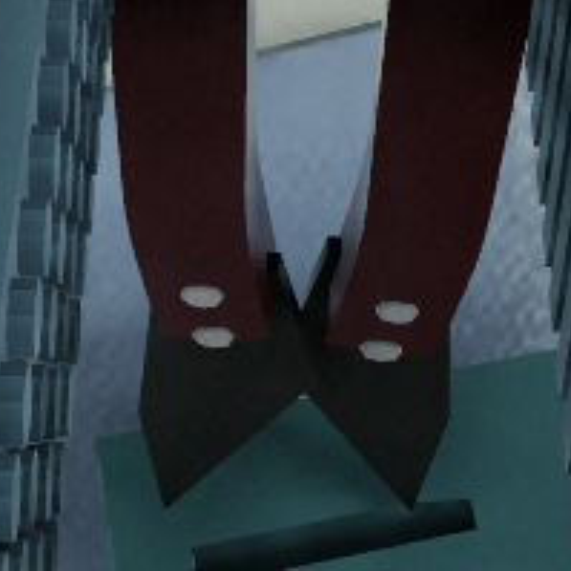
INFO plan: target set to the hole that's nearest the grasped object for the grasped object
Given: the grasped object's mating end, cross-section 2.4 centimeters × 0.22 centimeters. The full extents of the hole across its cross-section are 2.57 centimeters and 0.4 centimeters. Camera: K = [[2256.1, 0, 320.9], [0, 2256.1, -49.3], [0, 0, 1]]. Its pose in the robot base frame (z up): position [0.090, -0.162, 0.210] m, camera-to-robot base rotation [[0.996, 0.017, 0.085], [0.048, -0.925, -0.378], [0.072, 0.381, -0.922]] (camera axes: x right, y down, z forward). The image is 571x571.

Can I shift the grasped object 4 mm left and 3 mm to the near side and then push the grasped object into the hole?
Not yet. That move goes the wrong way. Tilt the grasped object's back end 3.8° left and 2.8° to the far side, pivoting on its leading end. Roll it 10.4° counterclockwise, as seen from its back end. Move the grasped object 4 mm right and 3 mm to the near side. Then push it straight in.

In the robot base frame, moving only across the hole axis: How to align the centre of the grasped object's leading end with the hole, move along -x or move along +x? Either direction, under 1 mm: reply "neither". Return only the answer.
+x

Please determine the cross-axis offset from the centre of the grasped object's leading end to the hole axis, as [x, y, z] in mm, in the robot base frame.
[3.9, -1.0, 2.5]

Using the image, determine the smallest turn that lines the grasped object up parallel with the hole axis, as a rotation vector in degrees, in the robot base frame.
[-3, -2, 3]

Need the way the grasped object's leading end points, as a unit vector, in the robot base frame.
[0.05, -0.83, -0.55]
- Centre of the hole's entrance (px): (334, 538)
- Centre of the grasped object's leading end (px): (288, 502)
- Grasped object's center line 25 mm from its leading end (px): (295, 392)
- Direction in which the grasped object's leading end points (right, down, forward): [-0.03, 0.56, 0.83]
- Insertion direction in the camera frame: [0.04, 0.59, 0.80]
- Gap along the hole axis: 2 mm
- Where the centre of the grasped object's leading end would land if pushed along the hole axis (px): (290, 513)
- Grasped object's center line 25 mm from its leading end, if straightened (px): (273, 380)
